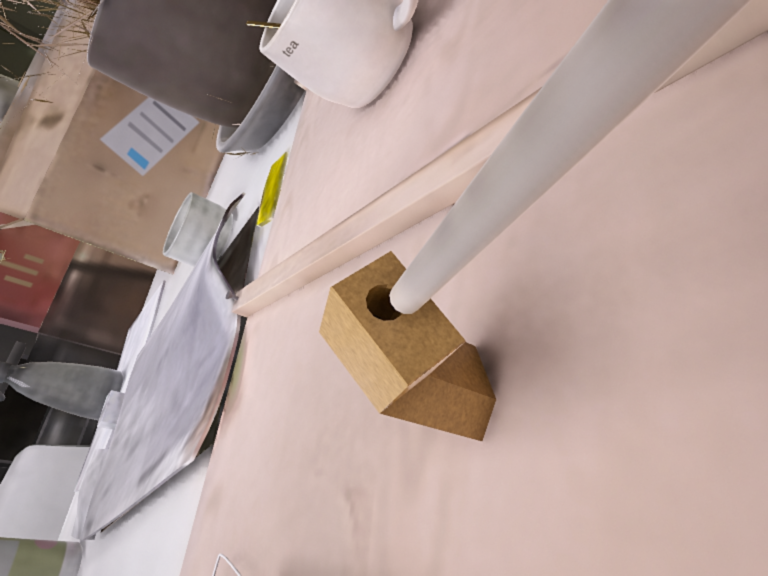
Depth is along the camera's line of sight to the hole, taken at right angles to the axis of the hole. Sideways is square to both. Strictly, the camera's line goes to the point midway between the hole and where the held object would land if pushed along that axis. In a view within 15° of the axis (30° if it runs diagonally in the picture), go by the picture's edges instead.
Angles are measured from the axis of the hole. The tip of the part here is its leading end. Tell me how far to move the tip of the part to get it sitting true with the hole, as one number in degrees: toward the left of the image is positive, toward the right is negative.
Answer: -6°

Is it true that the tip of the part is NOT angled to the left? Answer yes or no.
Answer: no

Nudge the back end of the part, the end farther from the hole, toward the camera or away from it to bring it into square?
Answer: Toward the camera

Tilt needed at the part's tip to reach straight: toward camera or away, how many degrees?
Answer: Away, 3°

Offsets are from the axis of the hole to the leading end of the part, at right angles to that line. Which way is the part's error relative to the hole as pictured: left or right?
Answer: Right

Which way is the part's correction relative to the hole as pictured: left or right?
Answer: Left

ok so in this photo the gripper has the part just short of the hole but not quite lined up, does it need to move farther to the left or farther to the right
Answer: farther to the left
